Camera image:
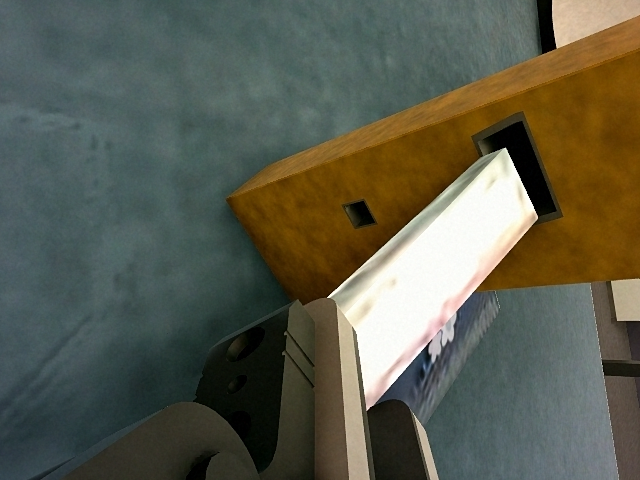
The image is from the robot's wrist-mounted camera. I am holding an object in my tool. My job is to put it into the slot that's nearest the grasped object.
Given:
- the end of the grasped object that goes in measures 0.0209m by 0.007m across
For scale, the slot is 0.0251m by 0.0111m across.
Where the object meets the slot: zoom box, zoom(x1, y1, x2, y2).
zoom(290, 50, 610, 370)
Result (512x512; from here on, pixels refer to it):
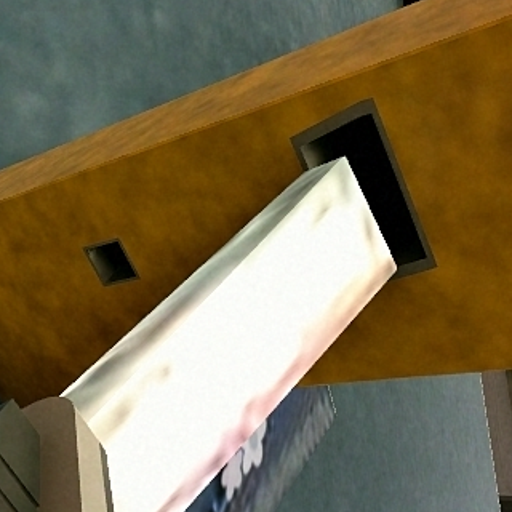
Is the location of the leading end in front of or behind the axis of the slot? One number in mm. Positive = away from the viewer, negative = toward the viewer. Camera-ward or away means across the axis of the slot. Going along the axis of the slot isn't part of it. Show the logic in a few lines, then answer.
Leading end at (352, 215), slot at (362, 201)
Gap along the axis ≈ 5.1 mm
Pushed straight in, it lands at (361, 198)
Its miss has a component of 1.9 px toward the viewer
Scale that way ≈ 6.09 px/mm
Offset = 1.9 / 6.09 = 0.3 mm
Answer: -0.3
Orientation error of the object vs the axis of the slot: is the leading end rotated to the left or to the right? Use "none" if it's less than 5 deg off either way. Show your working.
Leading end at (352, 215)
50 mm back along its center line: (117, 458)
If it were straight, that would be at (227, 454)
The difference has a component of 103.2 px to the left
At about 9.2 px/mm, that's 103.2 / 9.2 = 11.2 mm
Its back end leans asin(11.2 / 50) = 13° that way, so its leading end points to the right
Answer: right
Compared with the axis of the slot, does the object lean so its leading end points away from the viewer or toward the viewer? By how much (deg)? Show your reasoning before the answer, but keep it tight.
If it were straight, the object would be seen about 32° from end-on
It's seen about 51° from end-on
Its back end leans 51 - 32 = 19° away from the viewer, so its leading end points toward the viewer
Answer: 19 deg toward
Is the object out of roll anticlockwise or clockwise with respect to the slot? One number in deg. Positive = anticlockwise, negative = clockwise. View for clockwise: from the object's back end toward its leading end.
-1
